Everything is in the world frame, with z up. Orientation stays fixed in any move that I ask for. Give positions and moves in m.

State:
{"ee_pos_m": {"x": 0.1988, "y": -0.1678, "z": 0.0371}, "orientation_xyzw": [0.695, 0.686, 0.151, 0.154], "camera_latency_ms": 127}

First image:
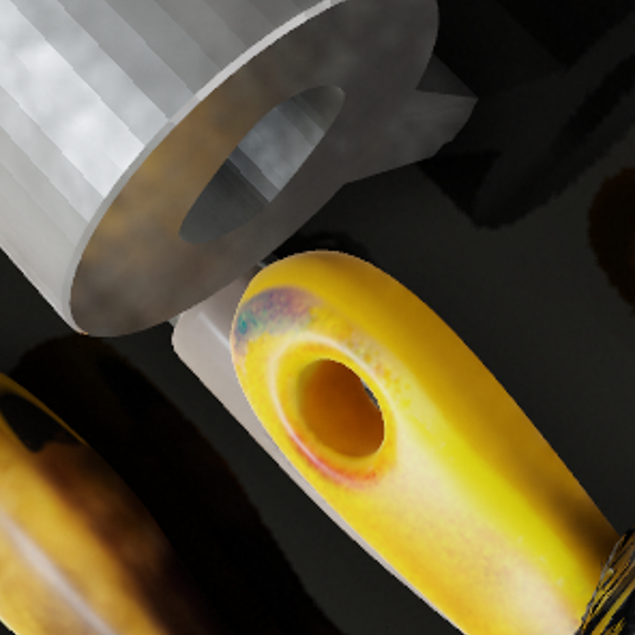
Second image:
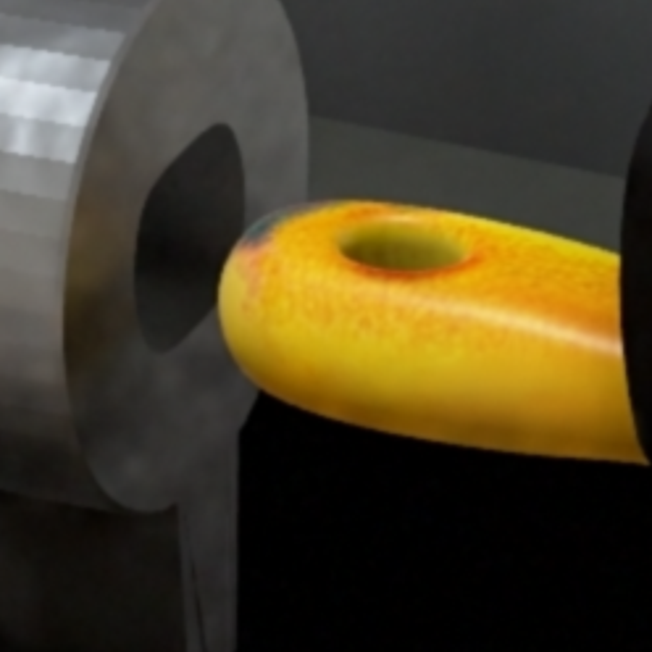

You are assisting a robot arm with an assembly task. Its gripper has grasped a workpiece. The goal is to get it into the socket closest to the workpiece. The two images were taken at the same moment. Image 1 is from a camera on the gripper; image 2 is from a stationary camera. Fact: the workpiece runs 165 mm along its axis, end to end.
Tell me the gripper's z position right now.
0.0371
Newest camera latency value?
127 ms
